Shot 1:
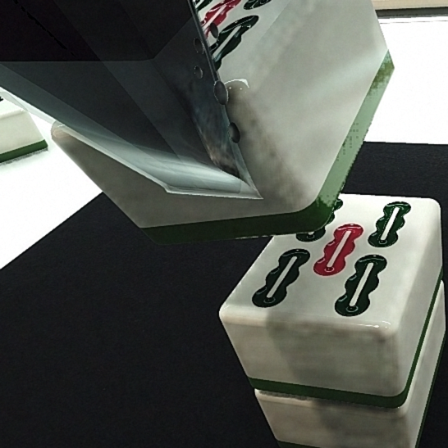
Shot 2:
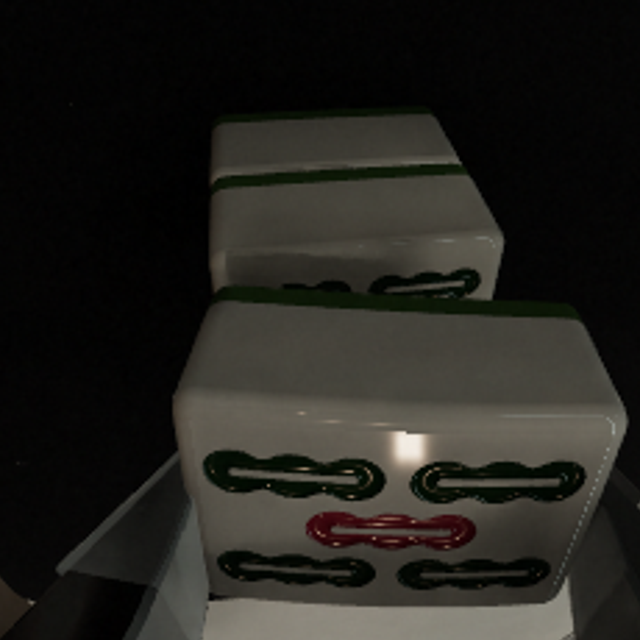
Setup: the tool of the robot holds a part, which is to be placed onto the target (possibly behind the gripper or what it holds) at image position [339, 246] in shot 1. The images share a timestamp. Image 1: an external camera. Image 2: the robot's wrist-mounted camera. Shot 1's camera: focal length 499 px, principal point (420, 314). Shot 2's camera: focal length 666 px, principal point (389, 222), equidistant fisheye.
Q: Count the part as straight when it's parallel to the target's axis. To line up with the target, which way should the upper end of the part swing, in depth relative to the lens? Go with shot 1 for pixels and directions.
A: Away from the lens
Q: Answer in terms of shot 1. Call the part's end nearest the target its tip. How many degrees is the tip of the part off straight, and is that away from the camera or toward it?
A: 4.3°, away from the camera
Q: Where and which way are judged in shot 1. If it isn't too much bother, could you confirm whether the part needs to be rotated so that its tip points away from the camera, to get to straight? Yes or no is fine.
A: No
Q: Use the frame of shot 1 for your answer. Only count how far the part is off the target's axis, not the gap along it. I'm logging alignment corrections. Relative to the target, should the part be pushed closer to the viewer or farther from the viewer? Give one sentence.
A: It should be pushed closer to the viewer.
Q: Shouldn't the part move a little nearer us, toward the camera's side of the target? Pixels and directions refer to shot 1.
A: Yes
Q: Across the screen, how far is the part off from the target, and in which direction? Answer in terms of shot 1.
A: 5.9 mm to the left
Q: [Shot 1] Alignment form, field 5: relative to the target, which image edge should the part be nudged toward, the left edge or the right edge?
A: Right edge
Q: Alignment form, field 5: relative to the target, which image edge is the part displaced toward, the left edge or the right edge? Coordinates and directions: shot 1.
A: Left edge
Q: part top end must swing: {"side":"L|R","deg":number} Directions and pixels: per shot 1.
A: {"side":"R","deg":15.8}
